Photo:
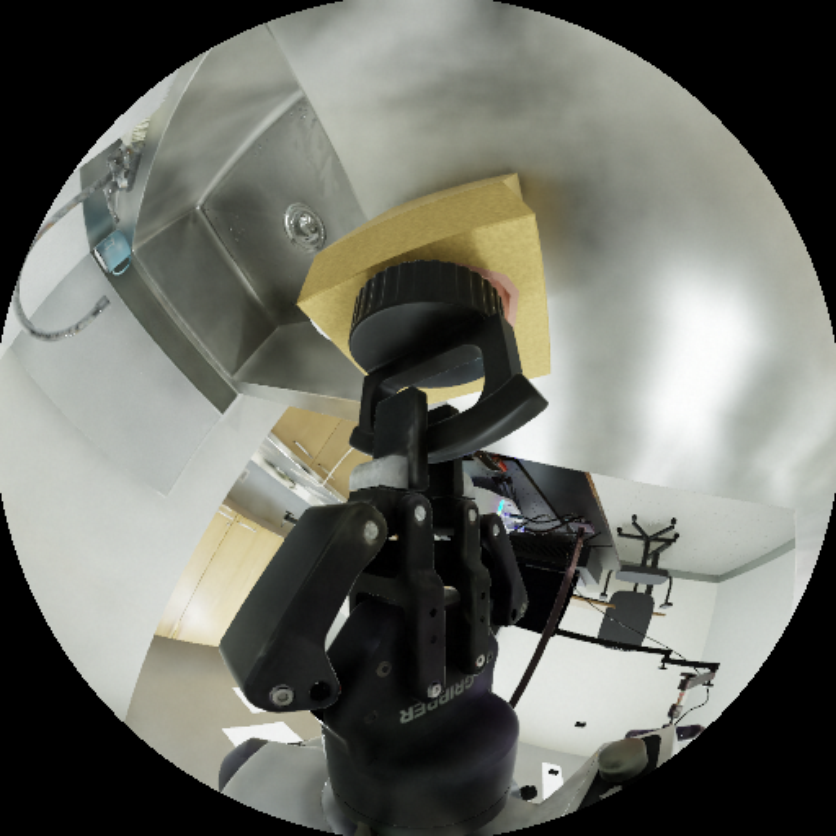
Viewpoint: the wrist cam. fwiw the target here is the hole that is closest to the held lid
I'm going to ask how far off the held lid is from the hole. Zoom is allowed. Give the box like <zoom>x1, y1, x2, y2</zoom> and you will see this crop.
<zoom>130, 130, 560, 560</zoom>
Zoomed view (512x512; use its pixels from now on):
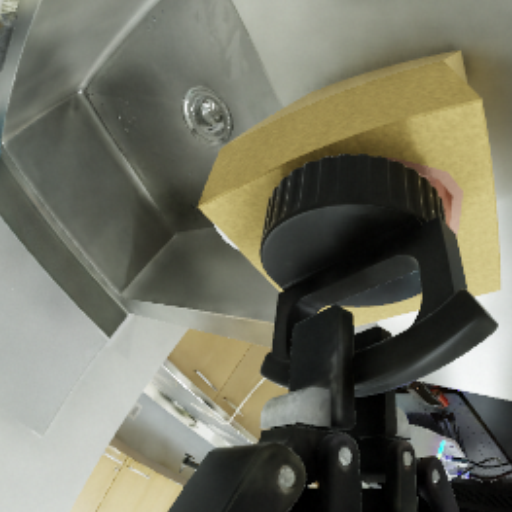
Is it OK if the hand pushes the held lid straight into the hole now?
Not yet. Swing the held lid's rear end 6° right and 8° towards the camera, pivoting on its leading end. Move the held lid 5.6 mm right and 15.1 mm away from the camera. Then guide it straight in.
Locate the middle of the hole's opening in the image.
[371, 234]
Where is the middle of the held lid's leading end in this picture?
[355, 221]
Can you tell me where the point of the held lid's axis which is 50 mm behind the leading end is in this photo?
[353, 342]
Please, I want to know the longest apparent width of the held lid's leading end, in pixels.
177 px
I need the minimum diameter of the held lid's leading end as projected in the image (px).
114 px
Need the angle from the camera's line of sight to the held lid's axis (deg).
50°
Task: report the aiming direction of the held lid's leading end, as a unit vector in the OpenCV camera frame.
[0.03, -0.94, 0.34]
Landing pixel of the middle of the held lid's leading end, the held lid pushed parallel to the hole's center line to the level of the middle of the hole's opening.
[354, 209]
